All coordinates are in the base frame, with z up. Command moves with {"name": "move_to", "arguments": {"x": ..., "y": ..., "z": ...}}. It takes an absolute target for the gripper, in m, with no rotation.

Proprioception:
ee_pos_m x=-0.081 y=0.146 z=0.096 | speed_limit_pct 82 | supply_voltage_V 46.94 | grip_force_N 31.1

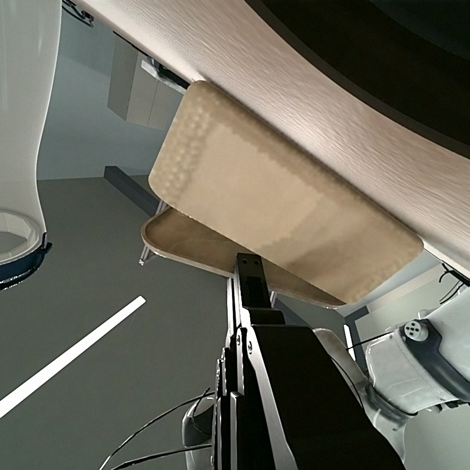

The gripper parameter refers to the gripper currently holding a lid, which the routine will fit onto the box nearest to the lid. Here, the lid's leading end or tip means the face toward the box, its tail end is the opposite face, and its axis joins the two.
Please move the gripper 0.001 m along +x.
{"name": "move_to", "arguments": {"x": -0.080, "y": 0.146, "z": 0.096}}

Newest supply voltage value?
46.94 V
